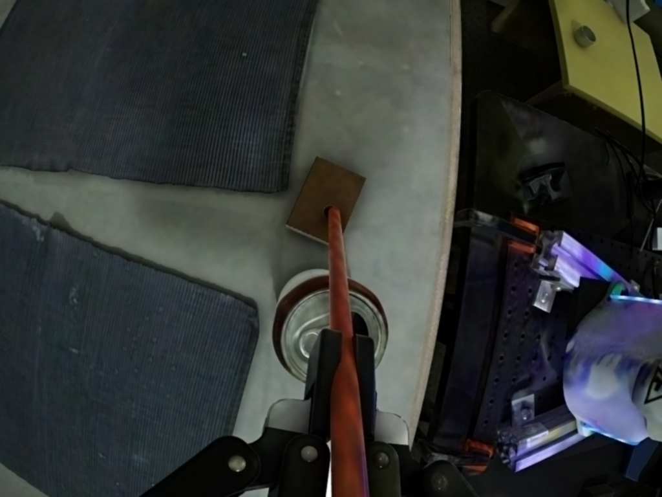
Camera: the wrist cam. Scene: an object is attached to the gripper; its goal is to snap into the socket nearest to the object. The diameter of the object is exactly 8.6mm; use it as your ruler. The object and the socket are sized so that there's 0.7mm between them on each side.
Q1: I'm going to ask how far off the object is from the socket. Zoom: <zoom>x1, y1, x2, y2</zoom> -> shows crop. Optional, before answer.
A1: <zoom>280, 160, 380, 260</zoom>
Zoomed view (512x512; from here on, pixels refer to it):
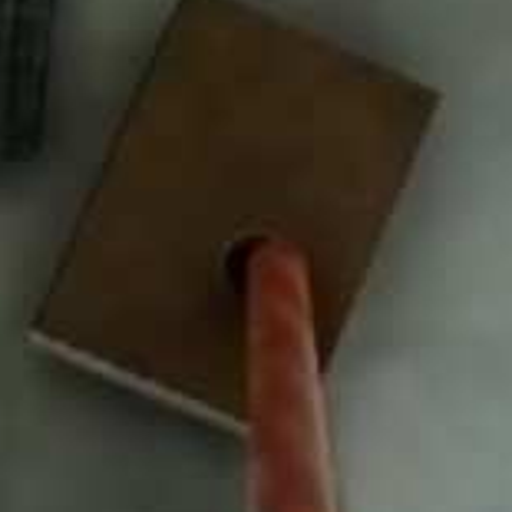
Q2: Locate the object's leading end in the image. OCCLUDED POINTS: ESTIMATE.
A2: (276, 267)
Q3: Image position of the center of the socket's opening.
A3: (256, 266)
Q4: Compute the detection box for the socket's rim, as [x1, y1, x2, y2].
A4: [223, 234, 289, 299]
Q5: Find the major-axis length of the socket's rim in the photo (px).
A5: 66 px
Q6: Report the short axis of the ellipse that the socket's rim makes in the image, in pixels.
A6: 65 px
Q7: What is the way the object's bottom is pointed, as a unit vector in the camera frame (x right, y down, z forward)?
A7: [-0.01, -0.39, 0.92]
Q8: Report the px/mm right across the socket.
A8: 6.5
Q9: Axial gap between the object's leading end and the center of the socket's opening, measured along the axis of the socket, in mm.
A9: Can't tell exactly when looking along the axis: about 0 to 12 mm. A side view would help.
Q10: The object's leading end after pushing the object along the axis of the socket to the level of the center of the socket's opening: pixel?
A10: (275, 269)
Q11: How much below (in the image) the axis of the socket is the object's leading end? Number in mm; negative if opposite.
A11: +0.3
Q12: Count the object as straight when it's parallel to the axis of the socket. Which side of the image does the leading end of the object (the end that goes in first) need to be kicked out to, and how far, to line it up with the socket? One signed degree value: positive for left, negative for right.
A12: 6.0°
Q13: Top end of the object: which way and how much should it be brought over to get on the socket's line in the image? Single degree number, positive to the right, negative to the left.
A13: 6.0°
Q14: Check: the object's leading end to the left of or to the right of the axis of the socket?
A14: Right
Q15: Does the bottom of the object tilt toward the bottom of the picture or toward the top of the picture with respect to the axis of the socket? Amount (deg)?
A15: Up, 24.1°
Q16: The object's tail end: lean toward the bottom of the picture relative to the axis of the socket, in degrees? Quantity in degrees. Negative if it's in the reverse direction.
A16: +24.1
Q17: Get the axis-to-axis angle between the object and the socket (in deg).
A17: 24.9°
